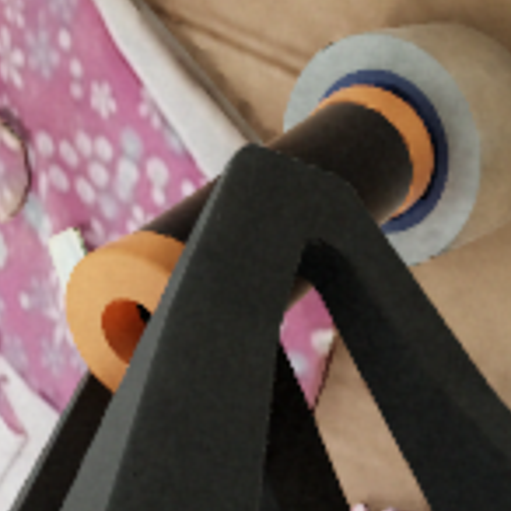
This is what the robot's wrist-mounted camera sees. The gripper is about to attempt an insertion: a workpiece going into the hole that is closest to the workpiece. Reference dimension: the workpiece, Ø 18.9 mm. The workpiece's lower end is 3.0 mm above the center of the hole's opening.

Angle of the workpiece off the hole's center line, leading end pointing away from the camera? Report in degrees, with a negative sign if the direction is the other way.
4

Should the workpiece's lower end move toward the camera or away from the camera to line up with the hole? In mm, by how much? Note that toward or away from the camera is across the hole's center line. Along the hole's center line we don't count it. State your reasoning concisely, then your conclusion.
Leading end at [372, 149], hole at [376, 152]
Gap along the axis ≈ 3.0 mm
Pushed straight in, it lands at [383, 146]
Its miss has a component of 8.8 px toward the camera
Scale that way ≈ 5.75 px/mm
Offset = 8.8 / 5.75 = 1.5 mm
Final answer: 1.5 mm away

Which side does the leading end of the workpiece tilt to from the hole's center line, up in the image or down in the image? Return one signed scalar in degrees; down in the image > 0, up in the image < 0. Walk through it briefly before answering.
Leading end at [372, 149]
50 mm back along its center line: [171, 305]
If it were straight, that would be at [116, 222]
The difference has a component of 94.6 px down in the image
At about 9.34 px/mm, that's 94.6 / 9.34 = 10.1 mm
Its tail end leans asin(10.1 / 50) = 12° that way, so its leading end points up in the image
Final answer: -12
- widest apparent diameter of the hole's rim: 143 px
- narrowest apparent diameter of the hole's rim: 117 px
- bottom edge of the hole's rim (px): [396, 220]
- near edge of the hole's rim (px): [435, 135]
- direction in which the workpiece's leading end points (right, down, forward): [0.43, -0.37, 0.82]
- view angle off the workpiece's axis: 33°
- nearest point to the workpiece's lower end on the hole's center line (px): [364, 155]
